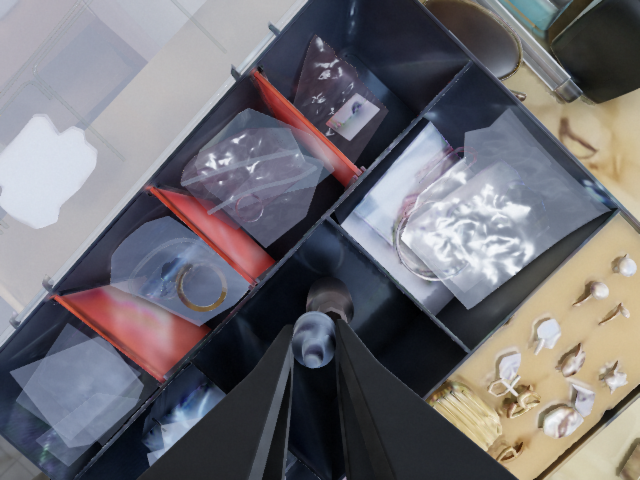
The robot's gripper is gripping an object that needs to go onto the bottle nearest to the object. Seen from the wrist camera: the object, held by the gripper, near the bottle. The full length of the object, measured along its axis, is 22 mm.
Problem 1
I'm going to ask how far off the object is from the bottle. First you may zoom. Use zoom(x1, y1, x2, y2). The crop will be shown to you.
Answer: zoom(260, 270, 370, 380)
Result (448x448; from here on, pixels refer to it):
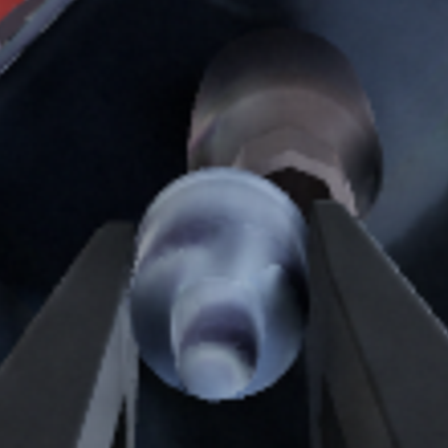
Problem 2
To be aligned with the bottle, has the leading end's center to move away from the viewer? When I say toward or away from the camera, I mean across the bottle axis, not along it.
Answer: no
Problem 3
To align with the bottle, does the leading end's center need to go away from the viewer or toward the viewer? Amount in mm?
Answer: toward, 2.9 mm
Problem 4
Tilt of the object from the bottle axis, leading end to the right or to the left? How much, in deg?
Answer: left, 1°
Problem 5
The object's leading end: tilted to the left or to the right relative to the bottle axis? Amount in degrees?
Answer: left, 1°
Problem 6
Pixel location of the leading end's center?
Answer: (224,253)
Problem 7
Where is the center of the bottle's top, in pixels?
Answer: (288,216)
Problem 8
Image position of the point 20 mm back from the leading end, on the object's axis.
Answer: (218,355)
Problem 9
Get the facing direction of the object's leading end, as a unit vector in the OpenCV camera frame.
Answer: [0.01, -0.07, 1.00]
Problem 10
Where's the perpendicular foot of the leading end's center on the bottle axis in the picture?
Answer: (289,224)
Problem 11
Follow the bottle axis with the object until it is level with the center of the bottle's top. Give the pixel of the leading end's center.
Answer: (225,244)
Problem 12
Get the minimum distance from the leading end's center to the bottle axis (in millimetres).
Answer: 6.7 mm
